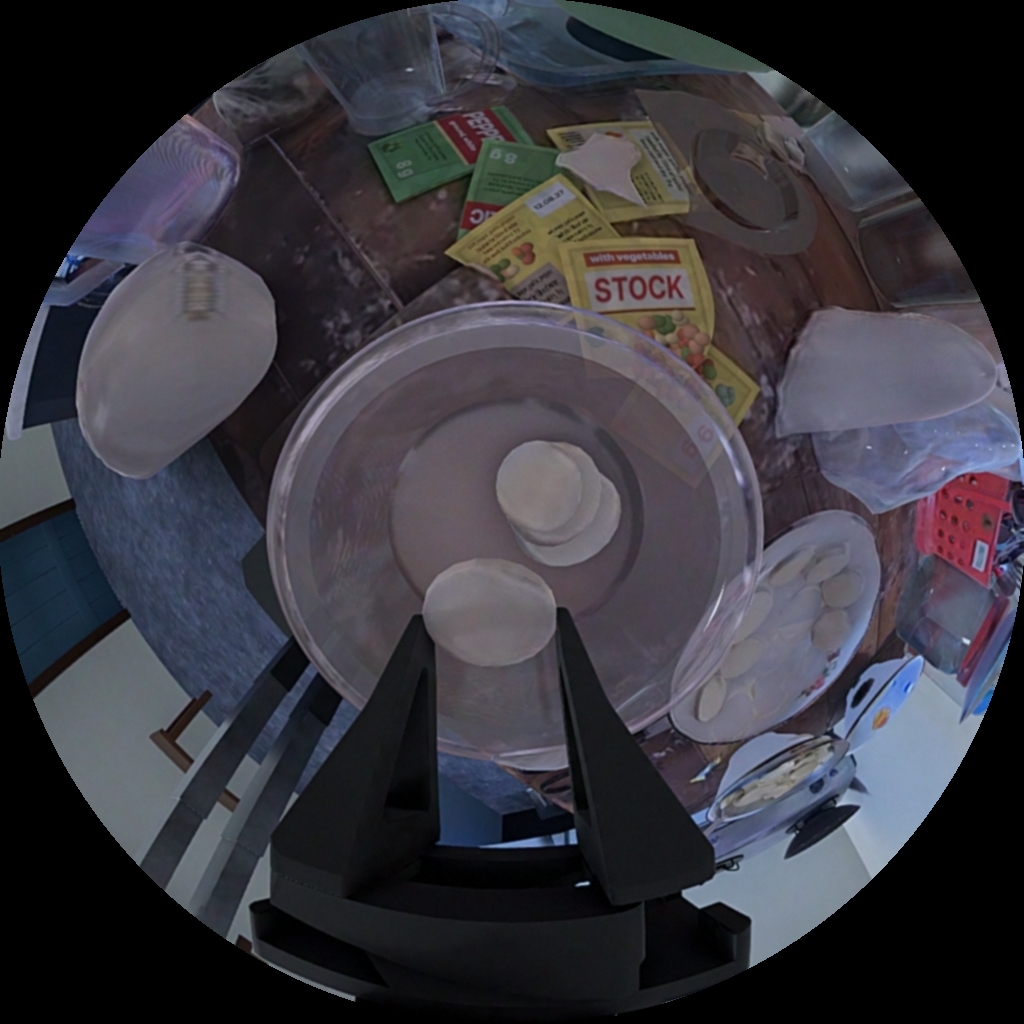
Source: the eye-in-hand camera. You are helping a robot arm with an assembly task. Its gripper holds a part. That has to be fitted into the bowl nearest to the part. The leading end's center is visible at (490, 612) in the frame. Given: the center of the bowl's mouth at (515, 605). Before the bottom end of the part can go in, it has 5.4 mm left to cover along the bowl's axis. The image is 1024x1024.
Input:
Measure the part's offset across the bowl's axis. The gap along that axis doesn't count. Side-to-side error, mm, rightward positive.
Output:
-7.6 mm
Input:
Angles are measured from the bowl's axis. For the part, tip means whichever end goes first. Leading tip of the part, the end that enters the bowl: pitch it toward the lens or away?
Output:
Away
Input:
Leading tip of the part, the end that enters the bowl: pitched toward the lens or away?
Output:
Toward the lens
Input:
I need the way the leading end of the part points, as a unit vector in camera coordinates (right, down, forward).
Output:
[0.00, -0.45, 0.90]
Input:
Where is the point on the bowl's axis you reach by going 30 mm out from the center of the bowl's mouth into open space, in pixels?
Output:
(514, 670)
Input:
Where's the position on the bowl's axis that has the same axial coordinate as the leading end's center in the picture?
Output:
(515, 615)
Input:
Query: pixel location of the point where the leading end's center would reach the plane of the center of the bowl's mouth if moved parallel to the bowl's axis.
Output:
(491, 603)
